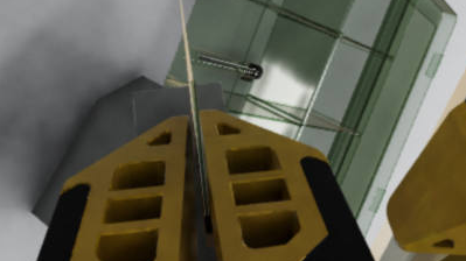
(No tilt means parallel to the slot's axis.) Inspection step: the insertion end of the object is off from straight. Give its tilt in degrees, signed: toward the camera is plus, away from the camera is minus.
11°

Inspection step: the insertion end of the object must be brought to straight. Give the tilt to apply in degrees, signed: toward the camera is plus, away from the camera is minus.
-11°
